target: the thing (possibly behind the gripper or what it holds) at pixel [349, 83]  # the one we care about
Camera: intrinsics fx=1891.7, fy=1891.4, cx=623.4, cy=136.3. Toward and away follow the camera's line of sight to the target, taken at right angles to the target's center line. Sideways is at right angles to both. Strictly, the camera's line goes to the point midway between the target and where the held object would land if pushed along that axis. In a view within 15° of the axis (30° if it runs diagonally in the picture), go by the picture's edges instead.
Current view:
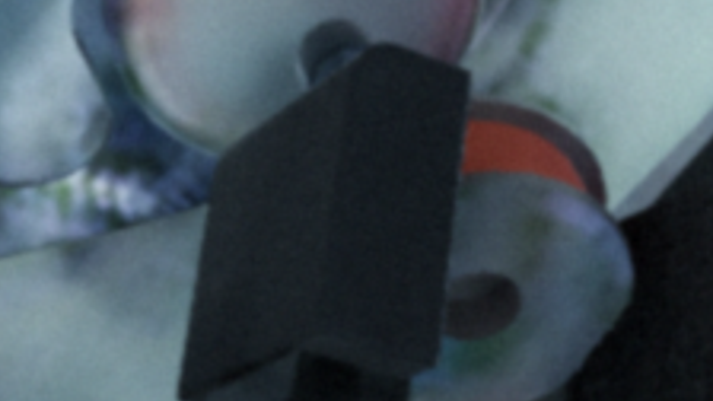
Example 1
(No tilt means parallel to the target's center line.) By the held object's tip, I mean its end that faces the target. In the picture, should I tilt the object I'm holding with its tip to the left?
Yes
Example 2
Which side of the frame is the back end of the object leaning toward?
Left
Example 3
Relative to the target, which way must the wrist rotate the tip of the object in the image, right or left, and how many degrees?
Left, 11 degrees
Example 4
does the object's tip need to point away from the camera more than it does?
yes
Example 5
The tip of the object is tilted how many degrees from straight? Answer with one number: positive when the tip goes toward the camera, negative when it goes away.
+8°
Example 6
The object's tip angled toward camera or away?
toward
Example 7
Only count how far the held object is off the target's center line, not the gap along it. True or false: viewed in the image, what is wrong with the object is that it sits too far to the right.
True
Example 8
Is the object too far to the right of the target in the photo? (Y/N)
Y
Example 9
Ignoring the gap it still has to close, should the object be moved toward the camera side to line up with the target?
Yes
